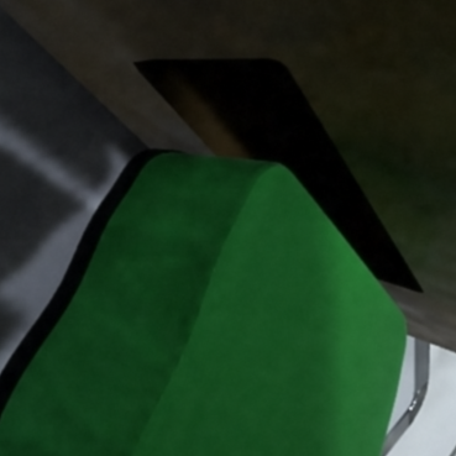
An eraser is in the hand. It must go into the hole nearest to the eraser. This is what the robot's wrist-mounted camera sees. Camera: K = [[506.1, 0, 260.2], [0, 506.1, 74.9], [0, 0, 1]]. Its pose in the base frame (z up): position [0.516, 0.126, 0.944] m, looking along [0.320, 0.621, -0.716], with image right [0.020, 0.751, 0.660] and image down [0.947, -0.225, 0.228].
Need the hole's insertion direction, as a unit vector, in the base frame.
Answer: [-0.57, 0.78, -0.25]
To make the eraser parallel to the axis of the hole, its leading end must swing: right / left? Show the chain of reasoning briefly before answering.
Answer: Leading end at (297, 238)
20 mm back along its center line: (241, 388)
If it were straight, that would be at (237, 386)
The difference has a component of 4.5 px right
At about 8.17 px/mm, that's 4.5 / 8.17 = 0.6 mm
Its back end leans asin(0.6 / 20) = 2° that way, so its leading end points left
So: Right
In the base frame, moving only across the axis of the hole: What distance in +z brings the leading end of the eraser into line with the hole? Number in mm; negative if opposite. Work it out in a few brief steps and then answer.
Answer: Move right ≈ -2.0 mm, along [0.32, 0.49, 0.81]
Move away from the camera ≈ -7.6 mm, along [0.76, 0.38, -0.53]
z: -2.0 × 0.81 + -7.6 × -0.53 = 2.4 mm
So: 2.4
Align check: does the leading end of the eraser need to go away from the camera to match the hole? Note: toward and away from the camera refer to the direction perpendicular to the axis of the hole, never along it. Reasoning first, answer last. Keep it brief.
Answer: Leading end at (297, 238), hole at (300, 194)
Gap along the axis ≈ 3.6 mm
Pushed straight in, it lands at (306, 215)
Its miss has a component of 16.8 px away from the camera
Scale that way ≈ 2.22 px/mm
Offset = 16.8 / 2.22 = 7.6 mm
So: No
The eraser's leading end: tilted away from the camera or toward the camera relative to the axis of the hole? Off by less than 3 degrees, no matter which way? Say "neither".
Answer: neither
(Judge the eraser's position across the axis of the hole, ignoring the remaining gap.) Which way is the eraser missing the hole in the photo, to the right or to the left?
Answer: It's missing it to the right.
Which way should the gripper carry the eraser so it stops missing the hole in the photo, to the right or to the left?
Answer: It should carry it to the left.
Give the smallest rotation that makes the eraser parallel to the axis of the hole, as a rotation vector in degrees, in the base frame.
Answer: [1, 1, 0]
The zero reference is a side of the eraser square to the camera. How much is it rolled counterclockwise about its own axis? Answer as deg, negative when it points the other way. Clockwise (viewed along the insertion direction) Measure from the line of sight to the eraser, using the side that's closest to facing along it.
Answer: 31
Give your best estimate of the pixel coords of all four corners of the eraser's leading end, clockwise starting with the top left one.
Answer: (146, 133), (284, 152), (411, 318), (304, 285)
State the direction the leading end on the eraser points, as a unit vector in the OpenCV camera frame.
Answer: [0.39, -0.77, 0.50]
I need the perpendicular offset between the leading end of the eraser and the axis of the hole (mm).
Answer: 7.8 mm
